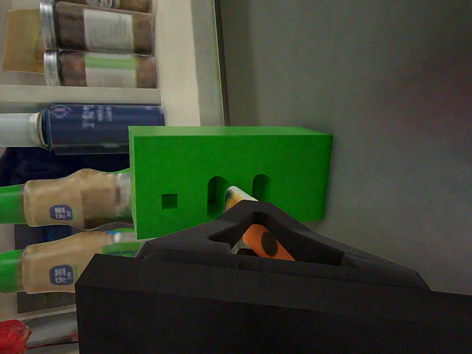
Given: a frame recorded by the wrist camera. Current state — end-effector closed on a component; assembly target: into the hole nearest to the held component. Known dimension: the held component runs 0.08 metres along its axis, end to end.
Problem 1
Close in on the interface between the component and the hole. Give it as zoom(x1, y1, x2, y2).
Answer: zoom(180, 140, 290, 250)
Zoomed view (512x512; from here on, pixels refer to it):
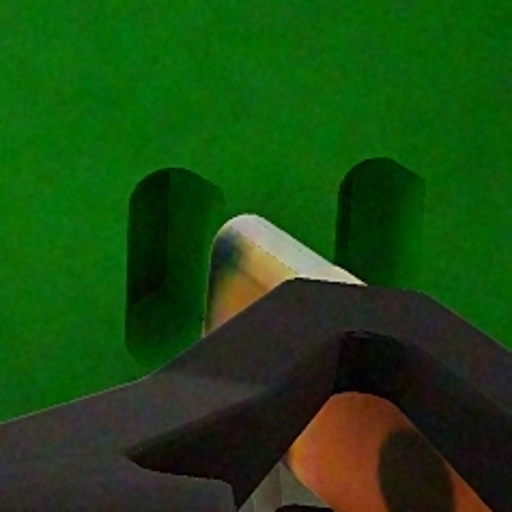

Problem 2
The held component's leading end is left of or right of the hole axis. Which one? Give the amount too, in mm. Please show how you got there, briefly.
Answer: Leading end at [236, 304], hole at [174, 270]
Gap along the axis ≈ 15.2 mm
Pushed straight in, it lands at [192, 261]
Its miss has a component of 18.1 px right
Scale that way ≈ 8.21 px/mm
Offset = 18.1 / 8.21 = 2.2 mm
So: Right, 2.2 mm

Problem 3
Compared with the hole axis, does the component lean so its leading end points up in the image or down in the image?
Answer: Up

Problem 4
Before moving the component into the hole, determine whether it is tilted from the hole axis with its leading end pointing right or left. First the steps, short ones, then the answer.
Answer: Leading end at [236, 304]
30 mm back along its center line: [410, 438]
If it were straight, that would be at [346, 413]
The difference has a component of 71.3 px right
At about 9.95 px/mm, that's 71.3 / 9.95 = 7.2 mm
Its tail end leans asin(7.2 / 30) = 14° that way, so its leading end points left
So: Left

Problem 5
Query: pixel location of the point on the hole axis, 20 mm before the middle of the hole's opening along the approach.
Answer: [231, 329]

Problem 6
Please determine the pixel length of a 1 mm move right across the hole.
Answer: 8.2

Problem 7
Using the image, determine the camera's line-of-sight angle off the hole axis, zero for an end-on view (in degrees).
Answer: 26°
